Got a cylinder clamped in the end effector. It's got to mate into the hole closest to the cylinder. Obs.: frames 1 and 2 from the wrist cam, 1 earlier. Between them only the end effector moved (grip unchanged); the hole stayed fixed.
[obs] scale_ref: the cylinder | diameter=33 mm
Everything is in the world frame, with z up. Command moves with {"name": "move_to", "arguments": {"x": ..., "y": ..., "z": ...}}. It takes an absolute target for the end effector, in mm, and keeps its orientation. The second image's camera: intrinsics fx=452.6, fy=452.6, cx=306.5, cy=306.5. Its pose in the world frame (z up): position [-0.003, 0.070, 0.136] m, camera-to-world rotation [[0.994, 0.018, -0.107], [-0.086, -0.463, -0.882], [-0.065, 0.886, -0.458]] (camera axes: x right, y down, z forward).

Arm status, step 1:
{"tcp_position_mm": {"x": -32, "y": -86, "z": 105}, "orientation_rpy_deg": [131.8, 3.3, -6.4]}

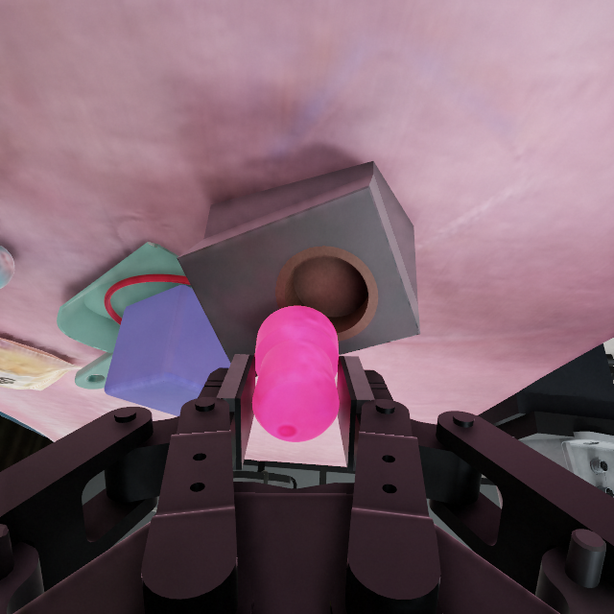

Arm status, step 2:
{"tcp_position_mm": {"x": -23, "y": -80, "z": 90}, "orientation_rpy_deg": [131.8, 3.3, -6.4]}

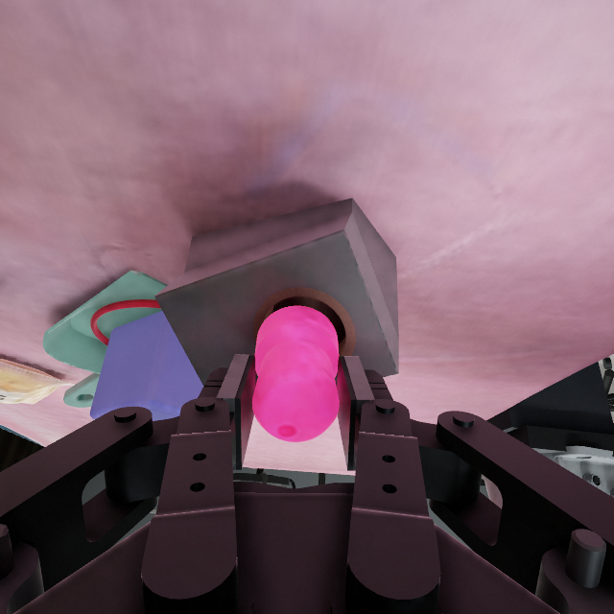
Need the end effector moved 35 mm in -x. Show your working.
Now at {"x": -23, "y": -80, "z": 90}
Move by {"x": -35, "y": 0, "z": 0}
x: -23 - 35 = -58
y: -80 + 0 = -80
z: 90 + 0 = 90
Answer: {"name": "move_to", "arguments": {"x": -58, "y": -80, "z": 90}}
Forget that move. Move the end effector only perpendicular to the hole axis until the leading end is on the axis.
{"name": "move_to", "arguments": {"x": -21, "y": -80, "z": 90}}
